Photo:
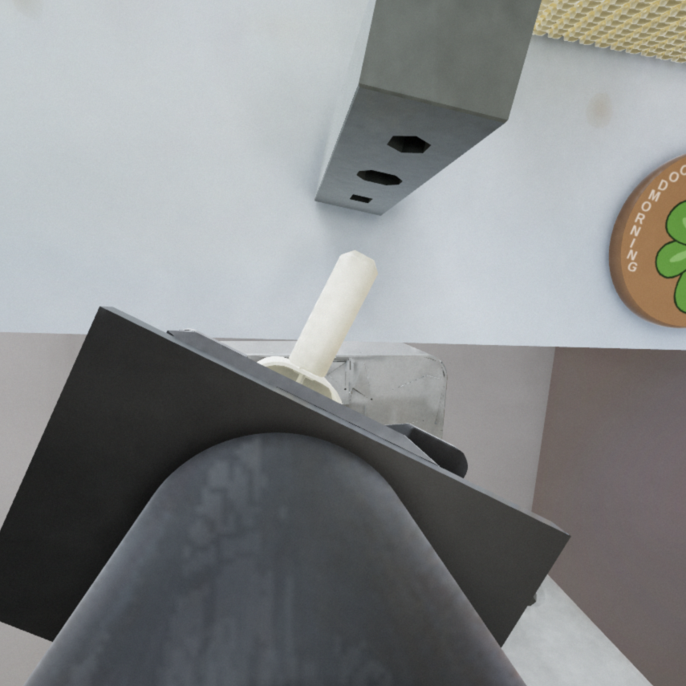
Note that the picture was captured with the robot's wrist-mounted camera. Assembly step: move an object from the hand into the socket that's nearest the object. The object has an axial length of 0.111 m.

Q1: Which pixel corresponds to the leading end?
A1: (363, 256)
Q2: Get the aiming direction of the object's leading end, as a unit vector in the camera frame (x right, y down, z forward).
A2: [0.45, -0.89, -0.10]
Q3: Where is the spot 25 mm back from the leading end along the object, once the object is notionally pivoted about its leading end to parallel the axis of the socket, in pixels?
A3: (349, 315)
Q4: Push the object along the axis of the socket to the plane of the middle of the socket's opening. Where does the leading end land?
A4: (381, 178)
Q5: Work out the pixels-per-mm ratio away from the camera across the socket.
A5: 0.8
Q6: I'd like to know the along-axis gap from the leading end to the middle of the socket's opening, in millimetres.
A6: 30.7 mm
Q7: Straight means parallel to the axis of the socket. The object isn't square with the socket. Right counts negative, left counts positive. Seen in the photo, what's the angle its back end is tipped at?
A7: 14°
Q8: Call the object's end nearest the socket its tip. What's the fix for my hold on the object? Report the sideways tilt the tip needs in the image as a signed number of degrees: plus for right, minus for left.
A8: -14°
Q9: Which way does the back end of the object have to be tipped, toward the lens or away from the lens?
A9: Away from the lens
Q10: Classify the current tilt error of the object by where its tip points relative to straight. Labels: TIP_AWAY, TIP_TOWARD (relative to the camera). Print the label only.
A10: TIP_AWAY
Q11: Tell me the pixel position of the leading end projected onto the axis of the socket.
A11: (361, 255)
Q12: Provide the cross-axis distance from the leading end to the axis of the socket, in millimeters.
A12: 0.7 mm
